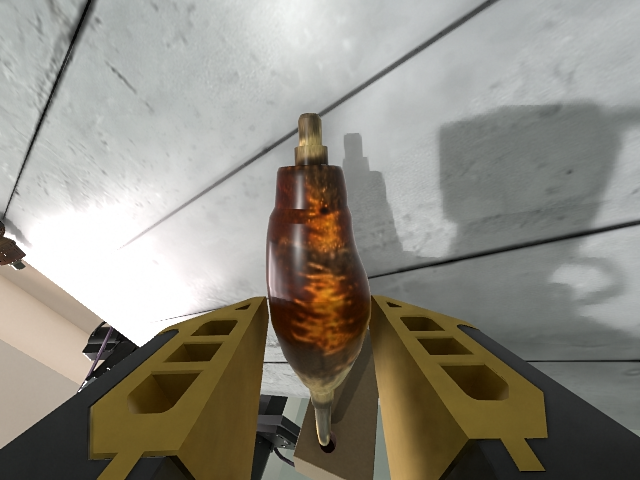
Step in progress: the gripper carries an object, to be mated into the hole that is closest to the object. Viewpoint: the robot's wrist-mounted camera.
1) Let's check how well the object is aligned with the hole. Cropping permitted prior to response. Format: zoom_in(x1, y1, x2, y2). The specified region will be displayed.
zoom_in(260, 380, 360, 480)
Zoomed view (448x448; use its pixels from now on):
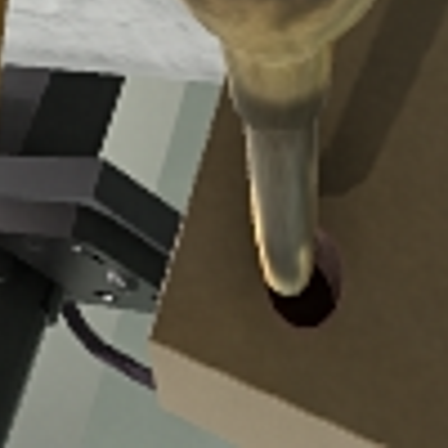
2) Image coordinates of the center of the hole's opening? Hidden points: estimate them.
(304,274)
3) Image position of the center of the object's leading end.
(288,270)
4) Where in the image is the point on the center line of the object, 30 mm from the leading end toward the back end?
(276,77)
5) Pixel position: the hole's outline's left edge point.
(265,274)
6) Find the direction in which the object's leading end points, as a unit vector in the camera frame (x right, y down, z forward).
[0.05, 0.96, 0.28]
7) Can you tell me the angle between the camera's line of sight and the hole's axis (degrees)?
12.0 degrees
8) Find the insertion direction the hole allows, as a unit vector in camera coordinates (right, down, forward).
[-0.02, 0.82, 0.57]
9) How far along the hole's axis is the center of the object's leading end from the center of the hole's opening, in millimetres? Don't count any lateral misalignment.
Hard to tell when looking along the axis: probably 0 to 6 mm. A side view would settle it.
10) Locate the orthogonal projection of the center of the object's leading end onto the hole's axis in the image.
(305,266)
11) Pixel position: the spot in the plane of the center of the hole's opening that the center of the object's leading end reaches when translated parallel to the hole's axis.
(287,277)
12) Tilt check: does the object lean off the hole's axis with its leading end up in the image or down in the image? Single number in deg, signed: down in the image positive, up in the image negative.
18.3
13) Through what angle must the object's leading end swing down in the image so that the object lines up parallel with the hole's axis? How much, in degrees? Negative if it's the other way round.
-18.3
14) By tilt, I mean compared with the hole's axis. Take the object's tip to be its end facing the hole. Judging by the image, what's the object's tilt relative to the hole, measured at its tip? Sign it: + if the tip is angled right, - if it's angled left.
4.2°
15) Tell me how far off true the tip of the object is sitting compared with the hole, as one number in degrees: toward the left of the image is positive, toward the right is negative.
-4.2°
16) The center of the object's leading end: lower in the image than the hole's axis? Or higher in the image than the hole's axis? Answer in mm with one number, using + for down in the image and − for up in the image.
0.3
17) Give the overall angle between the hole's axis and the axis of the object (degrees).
18.8 degrees
